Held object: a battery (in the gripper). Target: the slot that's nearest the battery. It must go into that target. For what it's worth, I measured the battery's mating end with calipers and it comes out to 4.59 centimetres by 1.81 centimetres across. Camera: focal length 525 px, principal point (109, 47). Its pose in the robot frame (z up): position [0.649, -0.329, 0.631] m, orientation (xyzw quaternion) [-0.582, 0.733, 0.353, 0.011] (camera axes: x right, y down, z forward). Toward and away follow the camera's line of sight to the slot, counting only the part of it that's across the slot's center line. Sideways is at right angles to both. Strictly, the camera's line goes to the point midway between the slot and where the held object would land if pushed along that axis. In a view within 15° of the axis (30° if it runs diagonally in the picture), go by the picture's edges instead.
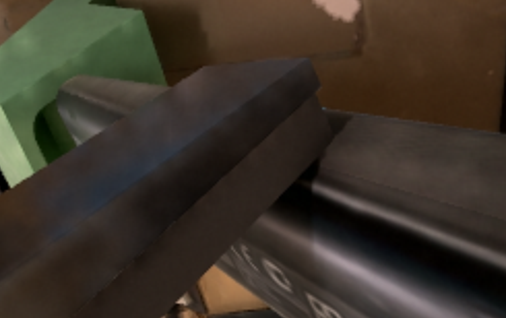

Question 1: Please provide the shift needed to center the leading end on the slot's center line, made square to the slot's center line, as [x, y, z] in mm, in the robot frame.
[-7.9, 4.0, 9.4]
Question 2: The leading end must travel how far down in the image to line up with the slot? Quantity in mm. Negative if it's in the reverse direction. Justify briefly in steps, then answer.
Leading end at (92, 129), slot at (64, 151)
Gap along the axis ≈ 11.4 mm
Pushed straight in, it lands at (76, 122)
Its miss has a component of 31.0 px up in the image
Scale that way ≈ 2.39 px/mm
Offset = 31.0 / 2.39 = 13.0 mm
Answer: 13.0
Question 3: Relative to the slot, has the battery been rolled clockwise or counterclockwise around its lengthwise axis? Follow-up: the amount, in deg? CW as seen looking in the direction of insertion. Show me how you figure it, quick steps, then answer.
Across its leading end, its midline runs from (73, 141) to (110, 118)
Matched to the slot, that would run from (73, 141) to (110, 118)
So it's rolled about 0°
Answer: 0°
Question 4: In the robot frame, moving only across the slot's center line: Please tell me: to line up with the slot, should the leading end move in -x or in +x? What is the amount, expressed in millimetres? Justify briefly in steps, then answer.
Move down in the image ≈ 12.9 mm, along [-0.55, 0.33, 0.77]
Move away from the camera ≈ 1.0 mm, along [-0.83, -0.22, -0.51]
x: 12.9 × -0.55 + 1.0 × -0.83 = -7.9 mm
Answer: -x, 7.9 mm
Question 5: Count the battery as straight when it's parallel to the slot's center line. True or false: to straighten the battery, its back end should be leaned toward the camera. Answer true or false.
false
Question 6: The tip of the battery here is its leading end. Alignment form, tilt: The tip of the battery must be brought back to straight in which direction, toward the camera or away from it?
The tip must be brought back 20° toward the camera.
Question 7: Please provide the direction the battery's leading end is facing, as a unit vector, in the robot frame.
[-0.28, 0.78, -0.57]
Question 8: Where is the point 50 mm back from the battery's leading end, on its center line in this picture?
(138, 151)
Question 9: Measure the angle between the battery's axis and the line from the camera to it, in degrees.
19°
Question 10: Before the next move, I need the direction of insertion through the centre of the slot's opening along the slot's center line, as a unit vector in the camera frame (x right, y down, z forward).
[-0.61, -0.13, 0.78]
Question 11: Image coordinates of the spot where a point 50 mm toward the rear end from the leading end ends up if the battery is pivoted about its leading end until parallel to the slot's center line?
(179, 167)
